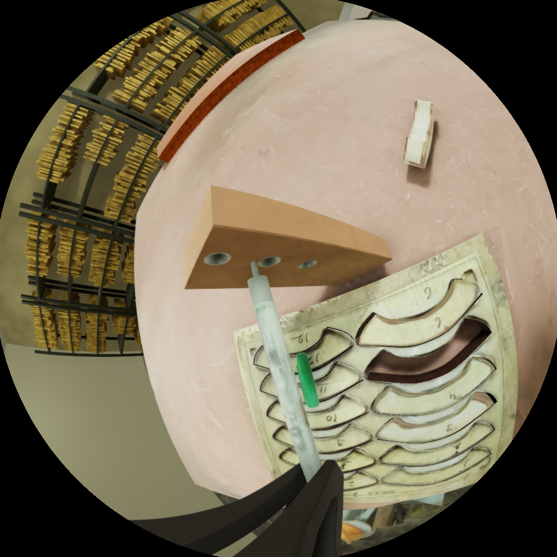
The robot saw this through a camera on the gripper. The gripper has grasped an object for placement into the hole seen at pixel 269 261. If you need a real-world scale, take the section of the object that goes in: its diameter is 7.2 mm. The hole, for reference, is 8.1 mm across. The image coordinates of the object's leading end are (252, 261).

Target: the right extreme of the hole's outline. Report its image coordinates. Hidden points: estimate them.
(278, 259)

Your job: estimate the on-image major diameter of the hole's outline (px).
20 px

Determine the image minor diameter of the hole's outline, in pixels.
8 px

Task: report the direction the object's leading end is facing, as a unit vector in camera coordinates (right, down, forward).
[-0.26, -0.91, 0.31]

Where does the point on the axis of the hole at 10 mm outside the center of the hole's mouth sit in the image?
(274, 284)

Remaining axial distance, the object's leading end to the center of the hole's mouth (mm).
1.9 mm

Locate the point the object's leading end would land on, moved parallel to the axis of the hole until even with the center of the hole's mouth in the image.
(251, 257)

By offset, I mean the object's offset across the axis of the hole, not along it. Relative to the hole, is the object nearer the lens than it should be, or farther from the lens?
Nearer

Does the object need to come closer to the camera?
No.

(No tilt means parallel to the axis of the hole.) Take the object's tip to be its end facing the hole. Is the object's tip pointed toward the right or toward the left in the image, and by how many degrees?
Toward the left, 2°

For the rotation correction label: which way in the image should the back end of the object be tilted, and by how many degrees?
Left, 2°

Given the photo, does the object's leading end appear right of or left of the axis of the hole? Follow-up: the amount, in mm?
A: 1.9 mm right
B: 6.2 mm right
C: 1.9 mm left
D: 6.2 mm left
D

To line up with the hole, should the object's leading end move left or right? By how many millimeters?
Right, 6.2 mm

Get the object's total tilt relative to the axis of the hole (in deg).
2°
